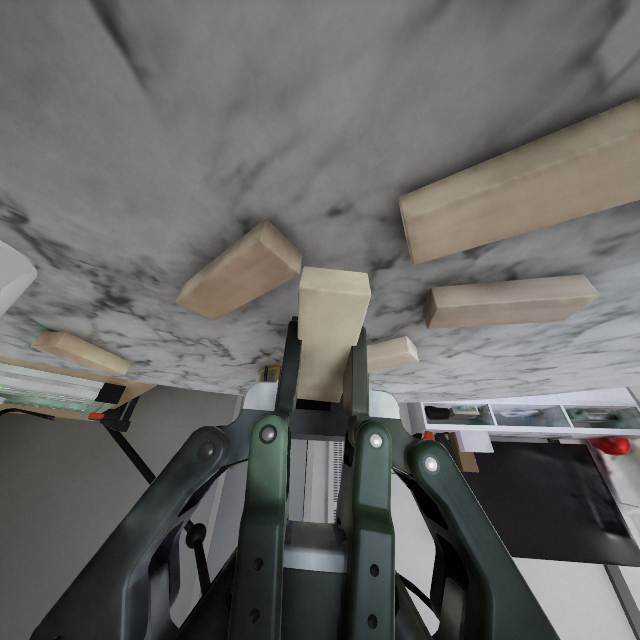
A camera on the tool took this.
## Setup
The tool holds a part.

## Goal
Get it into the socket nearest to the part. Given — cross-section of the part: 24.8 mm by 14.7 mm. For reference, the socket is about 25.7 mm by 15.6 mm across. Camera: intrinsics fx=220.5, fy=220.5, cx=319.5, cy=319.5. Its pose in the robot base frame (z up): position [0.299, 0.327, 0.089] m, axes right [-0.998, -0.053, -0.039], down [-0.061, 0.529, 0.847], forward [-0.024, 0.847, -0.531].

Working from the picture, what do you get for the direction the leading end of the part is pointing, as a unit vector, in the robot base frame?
[0.02, 0.96, 0.27]

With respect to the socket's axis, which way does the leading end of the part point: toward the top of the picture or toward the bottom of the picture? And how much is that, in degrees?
down, 16°

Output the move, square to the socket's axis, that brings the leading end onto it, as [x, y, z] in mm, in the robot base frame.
[2.1, 0.0, 2.6]

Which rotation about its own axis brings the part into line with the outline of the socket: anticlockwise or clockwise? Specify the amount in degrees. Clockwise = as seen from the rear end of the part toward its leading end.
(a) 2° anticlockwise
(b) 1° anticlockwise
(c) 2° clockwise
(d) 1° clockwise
a

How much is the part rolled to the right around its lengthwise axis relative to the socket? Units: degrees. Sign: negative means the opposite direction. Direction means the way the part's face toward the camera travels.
-2

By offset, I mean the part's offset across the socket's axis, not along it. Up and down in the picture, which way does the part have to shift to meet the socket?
Down

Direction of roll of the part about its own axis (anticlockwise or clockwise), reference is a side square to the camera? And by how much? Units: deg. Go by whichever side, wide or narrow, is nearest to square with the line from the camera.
anticlockwise, 4°

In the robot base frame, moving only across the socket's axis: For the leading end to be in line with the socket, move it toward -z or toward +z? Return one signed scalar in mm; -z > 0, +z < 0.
-3

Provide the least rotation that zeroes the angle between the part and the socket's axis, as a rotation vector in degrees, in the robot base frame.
[-16, 0, 1]

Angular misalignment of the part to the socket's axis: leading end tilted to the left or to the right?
left

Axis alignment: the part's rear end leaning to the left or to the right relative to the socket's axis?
right
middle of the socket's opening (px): (314, 396)
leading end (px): (318, 389)
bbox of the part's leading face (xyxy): [295, 376, 339, 403]
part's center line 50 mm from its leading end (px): (327, 329)

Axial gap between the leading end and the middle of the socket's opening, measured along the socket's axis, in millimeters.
Hard to tell when looking along the axis: probably 0 to 10 mm. A look from the side would help.
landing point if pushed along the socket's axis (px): (318, 392)
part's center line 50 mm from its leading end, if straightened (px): (324, 356)
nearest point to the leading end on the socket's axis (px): (314, 393)
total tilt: 16°
